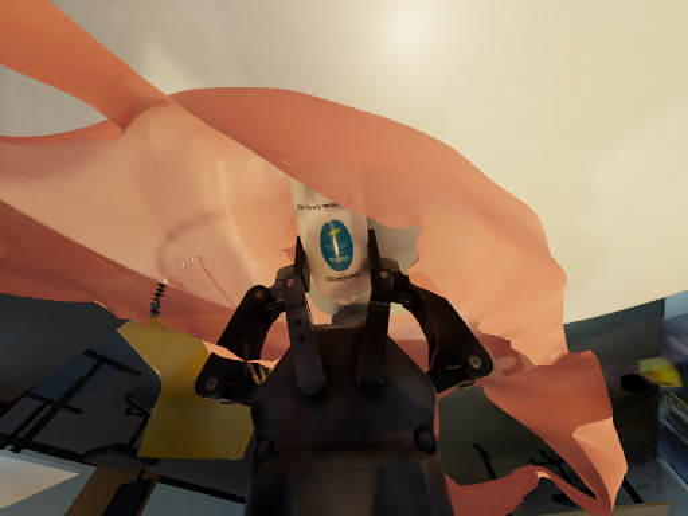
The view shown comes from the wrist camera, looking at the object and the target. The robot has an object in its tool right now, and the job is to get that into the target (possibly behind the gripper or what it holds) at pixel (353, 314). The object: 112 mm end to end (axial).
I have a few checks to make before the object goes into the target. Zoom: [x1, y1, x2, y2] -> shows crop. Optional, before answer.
[270, 230, 410, 370]
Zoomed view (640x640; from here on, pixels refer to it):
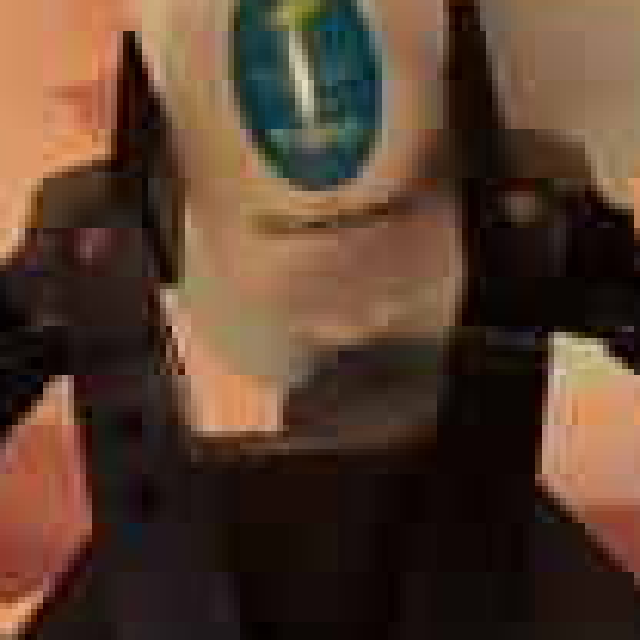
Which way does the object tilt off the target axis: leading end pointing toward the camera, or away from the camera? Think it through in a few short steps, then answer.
If it were straight, the object would be seen about 49° from end-on
It's seen about 41° from end-on
Its rear end leans 49 - 41 = 8° toward the camera, so its leading end points away from the camera
=> away
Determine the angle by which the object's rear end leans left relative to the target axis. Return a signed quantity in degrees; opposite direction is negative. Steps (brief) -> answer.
Leading end at [345, 305]
50 mm back along its center line: [307, 100]
If it were straight, that would be at [259, 90]
The difference has a component of 40.4 px right
At about 6.13 px/mm, that's 40.4 / 6.13 = 6.6 mm
Its rear end leans asin(6.6 / 50) = 8° that way, so its leading end points left
=> -8
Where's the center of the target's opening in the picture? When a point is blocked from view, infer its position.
[382, 389]
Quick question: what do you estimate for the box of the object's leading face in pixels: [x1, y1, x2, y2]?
[299, 271, 392, 343]
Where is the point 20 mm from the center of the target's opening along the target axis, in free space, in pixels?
[355, 321]
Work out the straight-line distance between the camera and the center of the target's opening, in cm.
22.0 cm
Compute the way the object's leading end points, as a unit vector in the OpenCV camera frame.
[0.13, 0.77, 0.63]
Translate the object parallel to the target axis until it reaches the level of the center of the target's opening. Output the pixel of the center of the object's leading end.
[382, 397]
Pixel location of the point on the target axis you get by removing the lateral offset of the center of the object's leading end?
[346, 298]
